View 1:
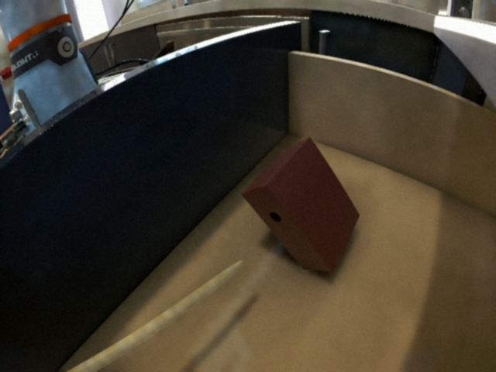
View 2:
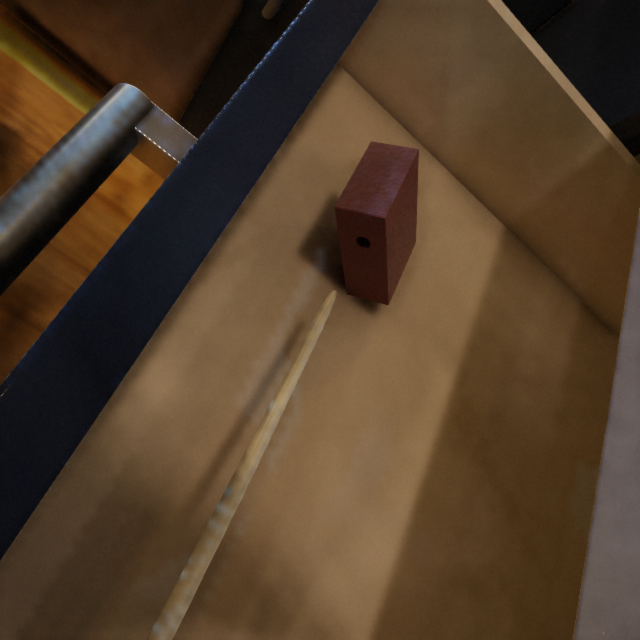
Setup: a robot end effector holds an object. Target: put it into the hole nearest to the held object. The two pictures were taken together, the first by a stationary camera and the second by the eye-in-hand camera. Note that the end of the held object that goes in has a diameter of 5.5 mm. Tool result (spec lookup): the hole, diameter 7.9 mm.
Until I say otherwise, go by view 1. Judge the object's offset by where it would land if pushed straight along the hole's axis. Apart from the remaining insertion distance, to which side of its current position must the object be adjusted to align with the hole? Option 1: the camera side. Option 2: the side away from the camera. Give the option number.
1

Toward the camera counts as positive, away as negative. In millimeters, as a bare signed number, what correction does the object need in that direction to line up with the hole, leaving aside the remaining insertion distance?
4.0

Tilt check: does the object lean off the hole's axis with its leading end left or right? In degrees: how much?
10.8° right

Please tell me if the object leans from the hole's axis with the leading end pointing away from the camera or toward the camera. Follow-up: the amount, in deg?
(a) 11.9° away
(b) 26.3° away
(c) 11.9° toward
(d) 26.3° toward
a

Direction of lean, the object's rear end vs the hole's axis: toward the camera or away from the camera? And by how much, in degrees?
11.9° toward

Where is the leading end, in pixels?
(242, 261)

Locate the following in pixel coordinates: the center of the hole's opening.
(275, 217)

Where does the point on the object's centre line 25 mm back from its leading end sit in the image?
(207, 288)

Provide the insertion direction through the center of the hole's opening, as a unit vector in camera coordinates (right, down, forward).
[0.59, -0.61, 0.53]

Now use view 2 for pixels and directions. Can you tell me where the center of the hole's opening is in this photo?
(363, 242)

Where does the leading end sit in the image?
(334, 291)

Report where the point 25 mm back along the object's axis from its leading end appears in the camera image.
(318, 323)

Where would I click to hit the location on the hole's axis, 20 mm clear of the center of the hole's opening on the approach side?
(349, 270)

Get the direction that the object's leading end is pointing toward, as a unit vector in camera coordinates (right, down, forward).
[0.32, -0.63, 0.70]

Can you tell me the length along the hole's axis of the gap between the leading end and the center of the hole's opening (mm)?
32.4

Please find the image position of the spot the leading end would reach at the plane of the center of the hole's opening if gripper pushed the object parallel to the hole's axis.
(358, 244)

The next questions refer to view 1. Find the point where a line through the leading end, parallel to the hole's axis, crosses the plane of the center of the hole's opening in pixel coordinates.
(275, 221)
